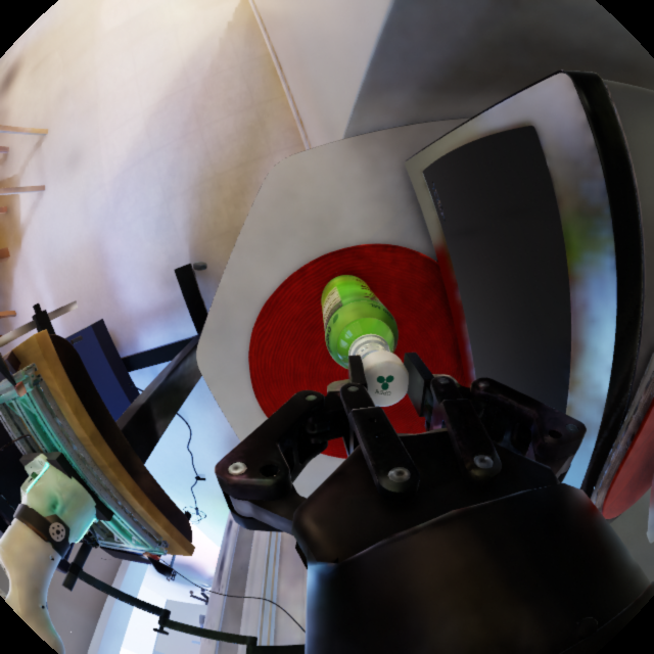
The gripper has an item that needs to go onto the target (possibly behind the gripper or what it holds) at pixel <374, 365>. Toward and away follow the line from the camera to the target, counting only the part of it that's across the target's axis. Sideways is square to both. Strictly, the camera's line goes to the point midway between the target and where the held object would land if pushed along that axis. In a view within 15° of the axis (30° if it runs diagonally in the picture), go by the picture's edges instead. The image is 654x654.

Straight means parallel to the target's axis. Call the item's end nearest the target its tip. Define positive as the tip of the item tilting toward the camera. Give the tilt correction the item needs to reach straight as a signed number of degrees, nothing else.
6
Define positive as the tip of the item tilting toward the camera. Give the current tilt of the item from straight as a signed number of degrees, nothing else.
-6
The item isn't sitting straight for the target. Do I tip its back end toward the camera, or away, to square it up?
Away
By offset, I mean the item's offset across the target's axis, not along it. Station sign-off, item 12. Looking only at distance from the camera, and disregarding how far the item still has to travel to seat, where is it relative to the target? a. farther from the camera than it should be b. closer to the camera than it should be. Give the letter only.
b
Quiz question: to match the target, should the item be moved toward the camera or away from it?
Away from it
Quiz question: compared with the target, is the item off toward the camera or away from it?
Toward it
